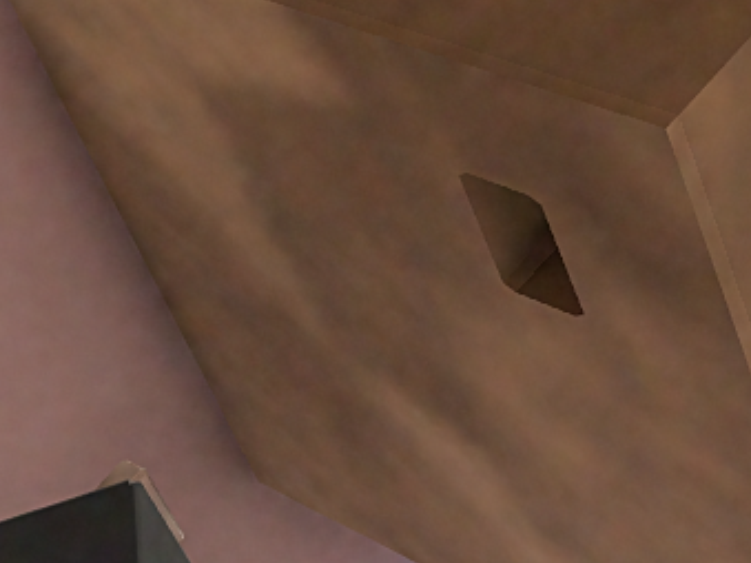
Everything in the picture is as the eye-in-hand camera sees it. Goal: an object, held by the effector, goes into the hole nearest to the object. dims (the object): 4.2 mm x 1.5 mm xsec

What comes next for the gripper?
Roll the object 3 deg clockwise, as seen from its back end. Move the object 3.8 mm to the right. Then guide it straight in.
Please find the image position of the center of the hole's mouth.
(521, 245)
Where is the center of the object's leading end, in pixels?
(155, 497)
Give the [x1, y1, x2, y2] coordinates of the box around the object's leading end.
[121, 455, 188, 538]
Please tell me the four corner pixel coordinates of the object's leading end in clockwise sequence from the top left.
(121, 455), (147, 467), (188, 538), (163, 526)
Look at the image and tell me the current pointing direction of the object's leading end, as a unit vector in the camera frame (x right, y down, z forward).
[0.66, -0.64, 0.38]
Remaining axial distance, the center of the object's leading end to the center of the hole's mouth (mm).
18.9 mm
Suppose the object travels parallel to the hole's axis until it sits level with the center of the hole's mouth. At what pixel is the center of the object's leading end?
(455, 180)
